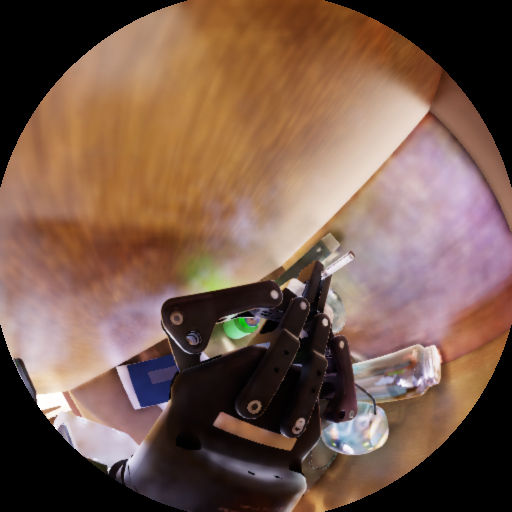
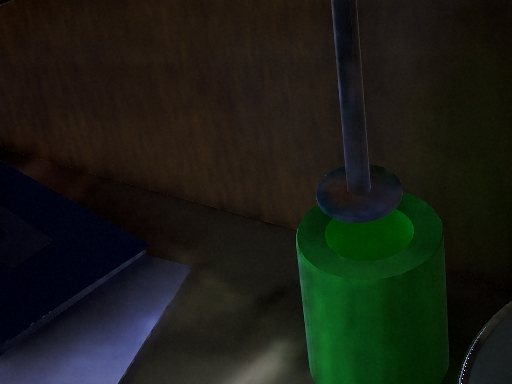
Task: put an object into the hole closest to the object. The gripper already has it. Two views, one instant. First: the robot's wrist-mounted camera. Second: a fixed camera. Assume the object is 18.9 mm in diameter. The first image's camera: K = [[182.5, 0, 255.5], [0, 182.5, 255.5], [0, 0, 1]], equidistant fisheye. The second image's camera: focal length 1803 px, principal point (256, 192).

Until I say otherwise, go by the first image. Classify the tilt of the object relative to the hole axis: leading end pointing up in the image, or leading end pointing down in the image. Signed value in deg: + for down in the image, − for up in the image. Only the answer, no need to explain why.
-1

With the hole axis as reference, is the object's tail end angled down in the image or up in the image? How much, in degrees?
down, 1 degree
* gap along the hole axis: 11.6 mm
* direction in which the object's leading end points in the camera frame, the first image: [-0.47, 0.53, 0.71]
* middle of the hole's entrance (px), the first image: (246, 319)
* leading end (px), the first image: (251, 318)
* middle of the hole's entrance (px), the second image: (369, 232)
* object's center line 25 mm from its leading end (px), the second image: (352, 105)
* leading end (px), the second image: (359, 196)
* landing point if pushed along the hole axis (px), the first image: (247, 321)
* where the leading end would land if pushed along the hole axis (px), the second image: (362, 236)

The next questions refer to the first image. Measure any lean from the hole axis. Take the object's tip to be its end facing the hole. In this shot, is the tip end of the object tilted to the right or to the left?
It's tilted to the left.

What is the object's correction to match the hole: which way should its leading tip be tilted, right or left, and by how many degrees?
Right, 2 degrees
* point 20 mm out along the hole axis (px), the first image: (254, 315)

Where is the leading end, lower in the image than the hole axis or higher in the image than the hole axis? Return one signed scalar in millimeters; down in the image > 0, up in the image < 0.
1.9

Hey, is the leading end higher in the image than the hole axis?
no
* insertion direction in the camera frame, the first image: [-0.44, 0.54, 0.71]
